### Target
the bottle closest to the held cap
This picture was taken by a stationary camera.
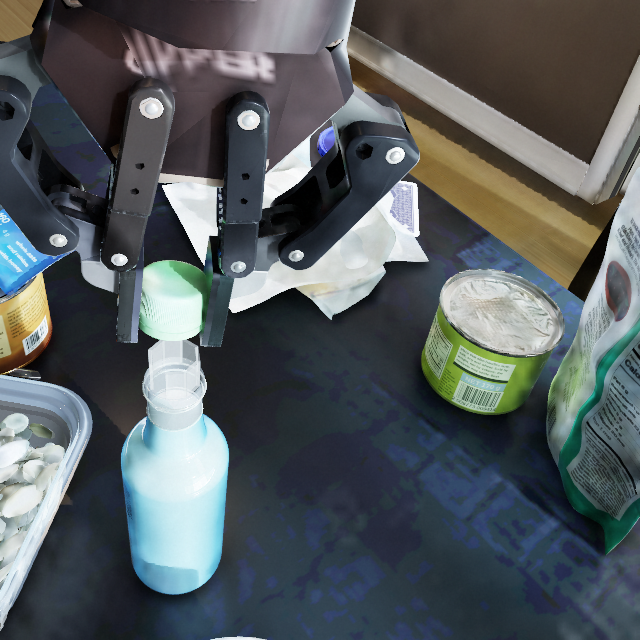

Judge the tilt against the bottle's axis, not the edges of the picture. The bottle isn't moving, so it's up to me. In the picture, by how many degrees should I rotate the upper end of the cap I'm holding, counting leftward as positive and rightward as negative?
5°
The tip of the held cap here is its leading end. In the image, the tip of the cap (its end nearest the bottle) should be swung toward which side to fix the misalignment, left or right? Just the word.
right
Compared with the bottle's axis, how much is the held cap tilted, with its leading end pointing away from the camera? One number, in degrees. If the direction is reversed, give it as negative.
-6
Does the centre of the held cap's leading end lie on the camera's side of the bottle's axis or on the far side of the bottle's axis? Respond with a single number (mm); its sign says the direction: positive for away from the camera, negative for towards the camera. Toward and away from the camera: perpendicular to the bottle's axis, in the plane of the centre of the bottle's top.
1.6
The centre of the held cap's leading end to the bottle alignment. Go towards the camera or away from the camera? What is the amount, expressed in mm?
1.6 mm towards
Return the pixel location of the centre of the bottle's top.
(174, 355)
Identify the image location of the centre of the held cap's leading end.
(170, 319)
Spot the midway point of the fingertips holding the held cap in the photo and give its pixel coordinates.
(169, 326)
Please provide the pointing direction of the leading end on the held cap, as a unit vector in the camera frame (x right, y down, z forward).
[-0.21, 0.78, 0.60]
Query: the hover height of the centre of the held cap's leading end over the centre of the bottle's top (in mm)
18.1
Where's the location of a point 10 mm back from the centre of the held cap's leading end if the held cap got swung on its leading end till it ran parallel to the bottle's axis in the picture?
(169, 299)
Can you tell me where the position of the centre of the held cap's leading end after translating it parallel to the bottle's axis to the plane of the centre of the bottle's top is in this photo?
(170, 352)
